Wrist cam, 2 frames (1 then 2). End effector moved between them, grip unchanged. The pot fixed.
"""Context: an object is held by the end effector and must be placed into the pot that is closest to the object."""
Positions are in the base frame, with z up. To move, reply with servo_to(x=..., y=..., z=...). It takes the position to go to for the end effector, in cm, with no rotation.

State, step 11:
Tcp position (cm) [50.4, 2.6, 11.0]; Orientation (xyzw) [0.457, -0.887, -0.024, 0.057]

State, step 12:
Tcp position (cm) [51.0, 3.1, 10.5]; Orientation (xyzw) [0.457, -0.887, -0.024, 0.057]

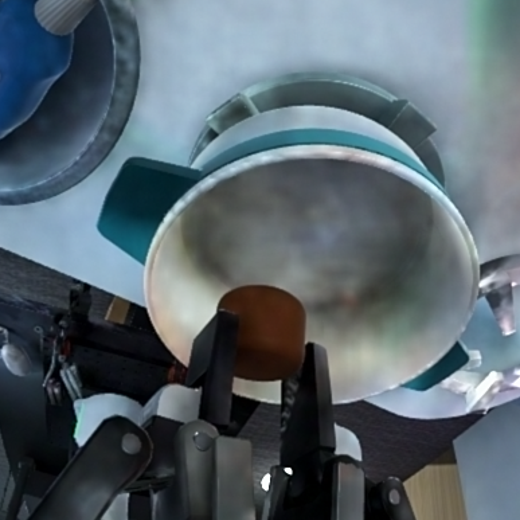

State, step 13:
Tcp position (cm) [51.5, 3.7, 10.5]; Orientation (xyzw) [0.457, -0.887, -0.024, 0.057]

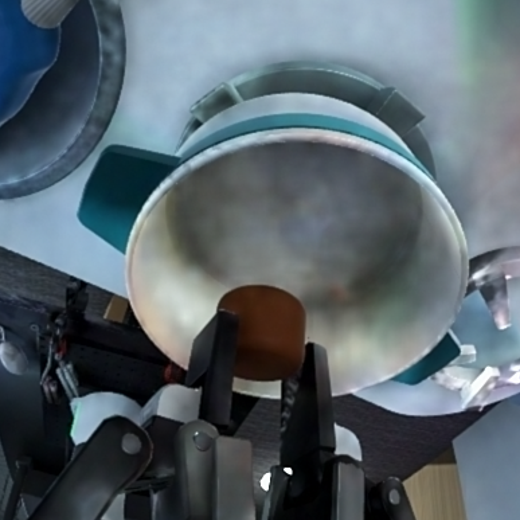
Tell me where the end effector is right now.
[51.5, 3.7, 10.5]
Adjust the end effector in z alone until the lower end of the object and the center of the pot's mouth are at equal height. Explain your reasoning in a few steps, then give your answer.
Now at [51.5, 3.7, 10.5]
Move by [0.0, 0.0, -0.3]
x: 51.5 + 0.0 = 51.5
y: 3.7 + 0.0 = 3.7
z: 10.5 - 0.3 = 10.2
Answer: servo_to(x=51.5, y=3.7, z=10.2)
